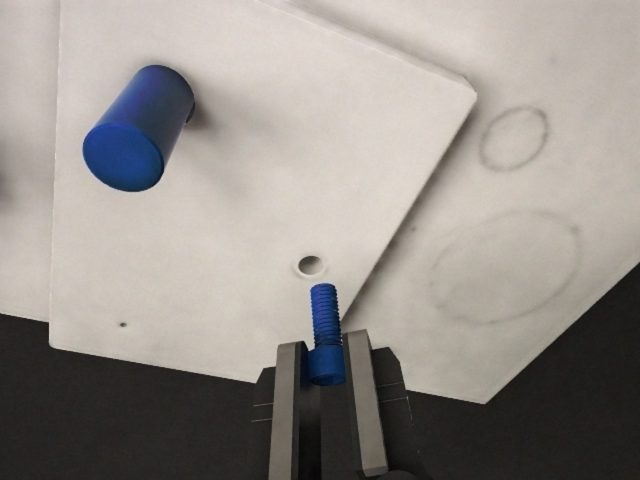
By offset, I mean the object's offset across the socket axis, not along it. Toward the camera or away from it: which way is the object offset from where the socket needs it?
Toward

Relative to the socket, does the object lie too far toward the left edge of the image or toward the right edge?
It lies too far toward the right edge.

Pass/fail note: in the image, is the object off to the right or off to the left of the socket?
Off to the right

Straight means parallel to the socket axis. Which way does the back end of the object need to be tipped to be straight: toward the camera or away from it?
The back end needs to be tipped toward the camera.

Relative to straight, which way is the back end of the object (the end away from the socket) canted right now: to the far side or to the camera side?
Far side
